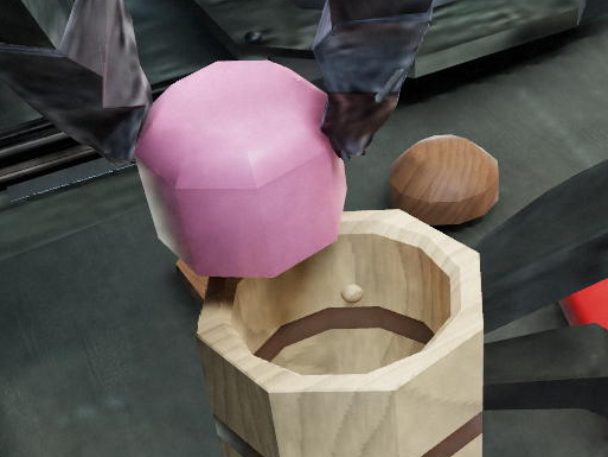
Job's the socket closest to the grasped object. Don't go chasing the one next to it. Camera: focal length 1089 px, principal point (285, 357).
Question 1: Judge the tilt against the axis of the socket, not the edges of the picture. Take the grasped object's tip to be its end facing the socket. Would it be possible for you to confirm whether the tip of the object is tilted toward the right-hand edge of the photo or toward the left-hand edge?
It is tilted toward the right-hand edge.
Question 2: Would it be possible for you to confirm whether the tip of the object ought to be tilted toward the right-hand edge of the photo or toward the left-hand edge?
It ought to be tilted toward the left-hand edge.
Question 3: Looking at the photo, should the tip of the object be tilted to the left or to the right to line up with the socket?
To the left.
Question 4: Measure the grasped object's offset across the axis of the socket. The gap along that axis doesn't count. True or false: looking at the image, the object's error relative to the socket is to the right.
False
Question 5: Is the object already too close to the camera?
No
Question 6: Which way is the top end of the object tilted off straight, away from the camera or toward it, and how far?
Toward the camera, 5.7 degrees
